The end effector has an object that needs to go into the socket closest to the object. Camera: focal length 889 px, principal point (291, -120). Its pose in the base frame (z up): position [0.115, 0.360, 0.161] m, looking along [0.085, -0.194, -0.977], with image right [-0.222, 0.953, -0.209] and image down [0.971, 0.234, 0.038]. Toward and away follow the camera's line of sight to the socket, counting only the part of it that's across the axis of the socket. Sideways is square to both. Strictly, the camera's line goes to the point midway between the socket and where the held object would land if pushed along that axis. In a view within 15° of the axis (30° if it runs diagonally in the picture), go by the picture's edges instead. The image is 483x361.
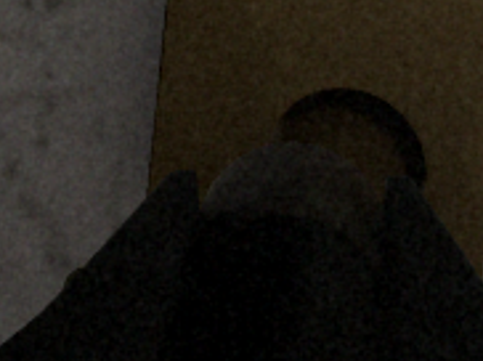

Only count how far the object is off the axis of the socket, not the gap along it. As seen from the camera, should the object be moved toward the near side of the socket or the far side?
far
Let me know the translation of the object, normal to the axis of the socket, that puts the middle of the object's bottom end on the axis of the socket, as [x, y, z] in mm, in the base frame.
[2.5, 2.4, 0.0]
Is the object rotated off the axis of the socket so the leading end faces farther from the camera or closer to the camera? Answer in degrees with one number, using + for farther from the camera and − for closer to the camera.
5
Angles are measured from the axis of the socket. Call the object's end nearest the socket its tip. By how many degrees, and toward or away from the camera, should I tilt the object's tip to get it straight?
5 degrees, toward the camera.
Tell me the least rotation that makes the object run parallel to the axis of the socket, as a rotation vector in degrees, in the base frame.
[9, 3, 0]
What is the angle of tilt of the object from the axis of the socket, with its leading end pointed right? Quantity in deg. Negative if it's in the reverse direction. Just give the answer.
-9
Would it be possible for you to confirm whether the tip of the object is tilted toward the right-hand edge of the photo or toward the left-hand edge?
It is tilted toward the left-hand edge.
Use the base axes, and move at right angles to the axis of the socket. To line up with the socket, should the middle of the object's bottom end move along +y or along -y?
+y
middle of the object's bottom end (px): (292, 234)
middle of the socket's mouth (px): (344, 168)
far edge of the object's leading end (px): (254, 320)
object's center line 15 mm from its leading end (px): (286, 292)
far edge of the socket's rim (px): (312, 238)
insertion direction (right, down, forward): [0.21, -0.04, 0.98]
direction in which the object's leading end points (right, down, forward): [0.04, -0.02, 1.00]
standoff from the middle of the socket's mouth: 32.4 mm
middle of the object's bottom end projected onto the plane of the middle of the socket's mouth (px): (333, 149)
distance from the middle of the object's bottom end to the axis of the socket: 3.4 mm
